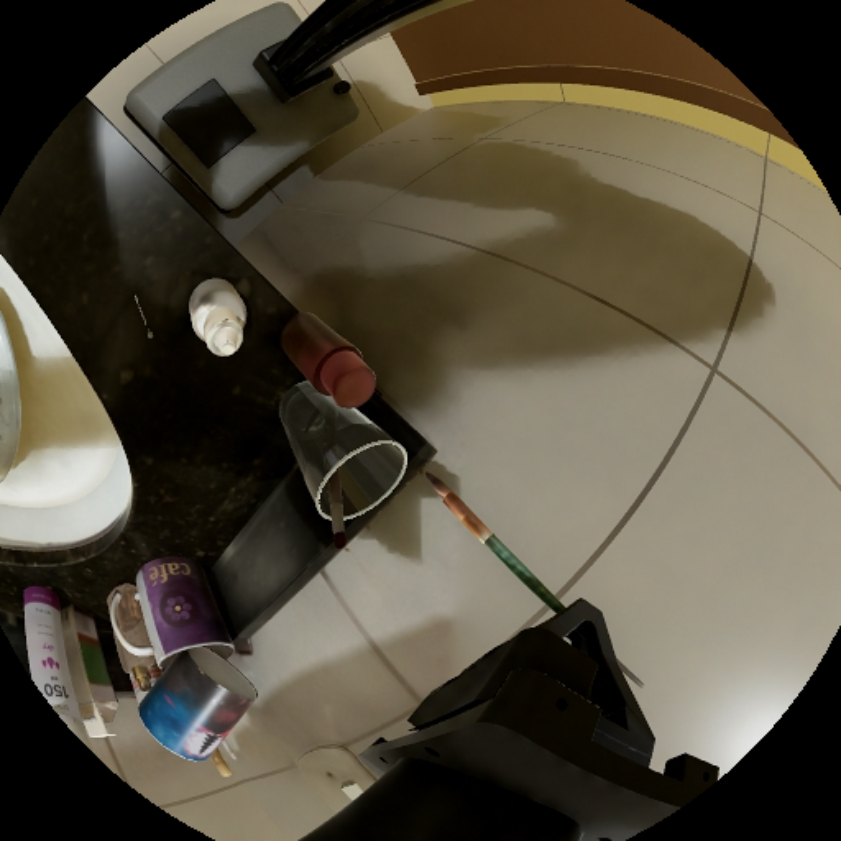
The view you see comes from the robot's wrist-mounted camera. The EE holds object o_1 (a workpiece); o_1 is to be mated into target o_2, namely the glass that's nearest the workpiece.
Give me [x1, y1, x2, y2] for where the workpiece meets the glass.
[260, 270, 560, 570]
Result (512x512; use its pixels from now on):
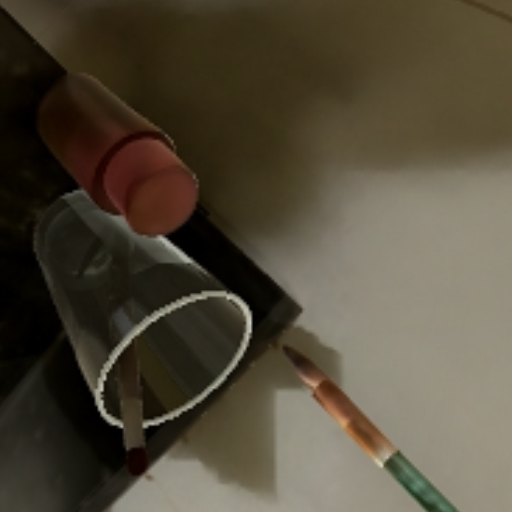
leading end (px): (285, 347)
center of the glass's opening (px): (179, 365)
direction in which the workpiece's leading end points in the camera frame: [-0.58, -0.53, 0.62]
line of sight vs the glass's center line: 58.7 degrees
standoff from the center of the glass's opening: 29 mm
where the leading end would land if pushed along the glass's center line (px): (232, 292)
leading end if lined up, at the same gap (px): (225, 422)
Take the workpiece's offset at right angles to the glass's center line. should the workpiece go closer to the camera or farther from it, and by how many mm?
farther from the camera, 14 mm
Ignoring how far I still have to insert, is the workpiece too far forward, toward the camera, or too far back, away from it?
It's too far forward.
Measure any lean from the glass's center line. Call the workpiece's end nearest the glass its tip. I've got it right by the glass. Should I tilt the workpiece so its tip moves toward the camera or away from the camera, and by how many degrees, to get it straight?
Tip toward the camera, 5.1°
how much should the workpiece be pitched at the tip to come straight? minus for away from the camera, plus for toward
+5.1°
